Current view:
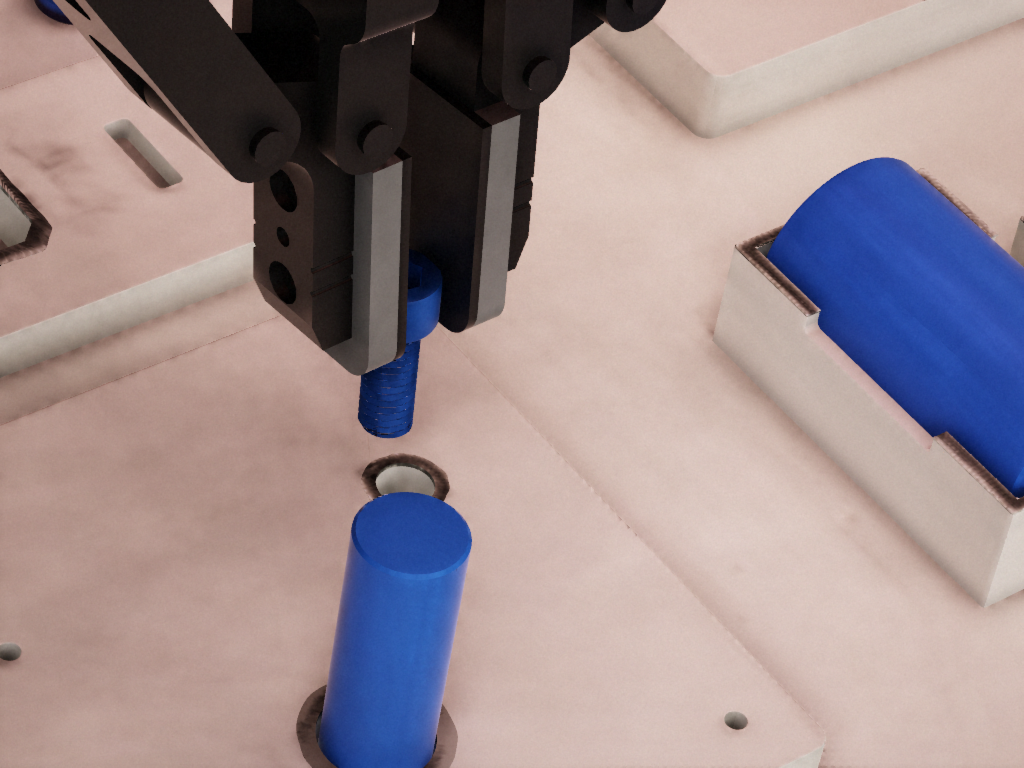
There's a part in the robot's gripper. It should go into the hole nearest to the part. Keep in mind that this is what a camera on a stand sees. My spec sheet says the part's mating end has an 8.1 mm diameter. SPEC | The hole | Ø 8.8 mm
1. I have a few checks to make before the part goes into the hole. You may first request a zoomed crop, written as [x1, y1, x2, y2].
[280, 350, 490, 560]
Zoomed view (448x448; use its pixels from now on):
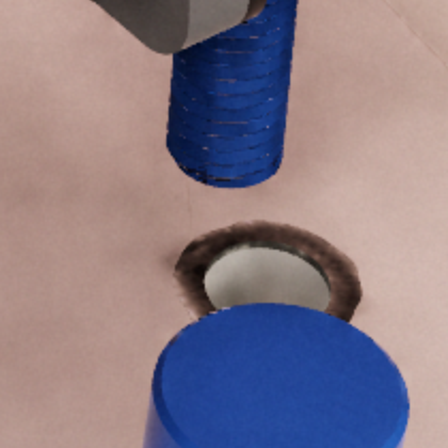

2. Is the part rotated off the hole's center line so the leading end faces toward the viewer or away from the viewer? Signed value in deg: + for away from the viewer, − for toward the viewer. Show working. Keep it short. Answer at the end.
If it were straight, the part would be seen about 46° from end-on
It's seen about 48° from end-on
Its rear end leans 48 - 46 = 2° away from the viewer, so its leading end points toward the viewer
Final answer: -2

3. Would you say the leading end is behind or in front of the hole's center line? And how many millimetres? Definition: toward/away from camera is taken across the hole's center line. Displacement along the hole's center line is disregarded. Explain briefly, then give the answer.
Leading end at (224, 150), hole at (268, 285)
Gap along the axis ≈ 6.8 mm
Pushed straight in, it lands at (213, 219)
Its miss has a component of 56.9 px away from the viewer
Scale that way ≈ 10.16 px/mm
Offset = 56.9 / 10.16 = 5.6 mm
Final answer: behind, 5.6 mm

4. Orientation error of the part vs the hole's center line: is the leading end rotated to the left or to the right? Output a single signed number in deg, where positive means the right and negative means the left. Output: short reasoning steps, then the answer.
Leading end at (224, 150)
10 mm back along its center line: (234, 41)
If it were straight, that would be at (241, 46)
The difference has a component of 7.7 px to the left
At about 14.68 px/mm, that's 7.7 / 14.68 = 0.5 mm
Its rear end leans asin(0.5 / 10) = 3° that way, so its leading end points to the right
Final answer: 3

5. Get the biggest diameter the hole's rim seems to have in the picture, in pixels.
128 px

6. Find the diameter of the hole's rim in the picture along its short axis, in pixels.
90 px

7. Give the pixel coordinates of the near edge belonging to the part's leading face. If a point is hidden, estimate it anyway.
(217, 189)

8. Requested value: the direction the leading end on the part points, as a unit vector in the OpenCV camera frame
[-0.09, 0.75, 0.65]

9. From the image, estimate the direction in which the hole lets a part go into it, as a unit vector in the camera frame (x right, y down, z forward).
[-0.14, 0.72, 0.68]

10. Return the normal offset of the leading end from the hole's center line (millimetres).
7.2 mm
